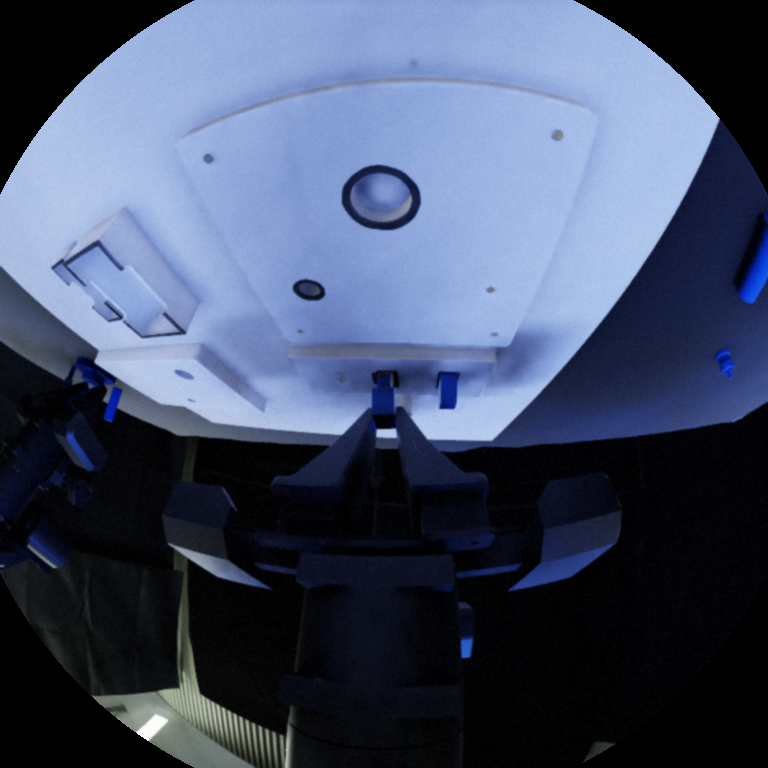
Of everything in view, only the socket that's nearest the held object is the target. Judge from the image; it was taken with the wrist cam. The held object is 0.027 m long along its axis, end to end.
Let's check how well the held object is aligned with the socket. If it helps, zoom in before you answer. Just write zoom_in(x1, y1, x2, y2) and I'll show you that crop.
zoom_in(340, 330, 440, 430)
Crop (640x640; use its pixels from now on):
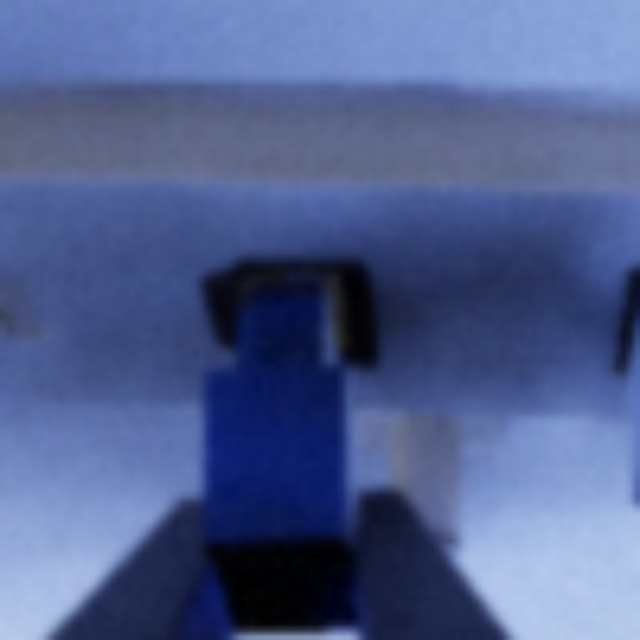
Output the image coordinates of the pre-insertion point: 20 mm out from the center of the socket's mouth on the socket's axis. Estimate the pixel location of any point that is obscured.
(279, 515)
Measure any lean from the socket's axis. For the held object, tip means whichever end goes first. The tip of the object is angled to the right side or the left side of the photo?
It is angled to the left side.
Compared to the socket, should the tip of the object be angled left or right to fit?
Right.
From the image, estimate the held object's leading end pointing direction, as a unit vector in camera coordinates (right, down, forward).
[0.00, -0.86, 0.51]
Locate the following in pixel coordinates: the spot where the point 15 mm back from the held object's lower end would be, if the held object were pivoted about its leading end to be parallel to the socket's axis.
(276, 477)
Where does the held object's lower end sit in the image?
(289, 325)
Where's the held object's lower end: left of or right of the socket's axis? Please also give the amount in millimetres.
Left, 1 mm
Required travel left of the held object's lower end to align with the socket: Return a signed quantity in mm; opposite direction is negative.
-1
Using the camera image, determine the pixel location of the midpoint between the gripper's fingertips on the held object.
(308, 519)
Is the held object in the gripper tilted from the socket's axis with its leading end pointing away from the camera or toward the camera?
Away
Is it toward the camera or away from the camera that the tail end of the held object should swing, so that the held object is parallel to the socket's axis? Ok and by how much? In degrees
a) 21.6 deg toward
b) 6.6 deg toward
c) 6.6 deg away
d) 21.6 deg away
c
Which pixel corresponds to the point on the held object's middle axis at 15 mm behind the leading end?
(288, 470)
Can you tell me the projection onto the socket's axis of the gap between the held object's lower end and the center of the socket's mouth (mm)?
2 mm
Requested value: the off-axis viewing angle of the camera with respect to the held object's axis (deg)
59.0 deg
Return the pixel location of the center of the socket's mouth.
(295, 315)
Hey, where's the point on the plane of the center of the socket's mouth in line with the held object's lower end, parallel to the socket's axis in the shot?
(290, 306)
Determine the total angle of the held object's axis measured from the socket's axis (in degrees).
7.7 deg
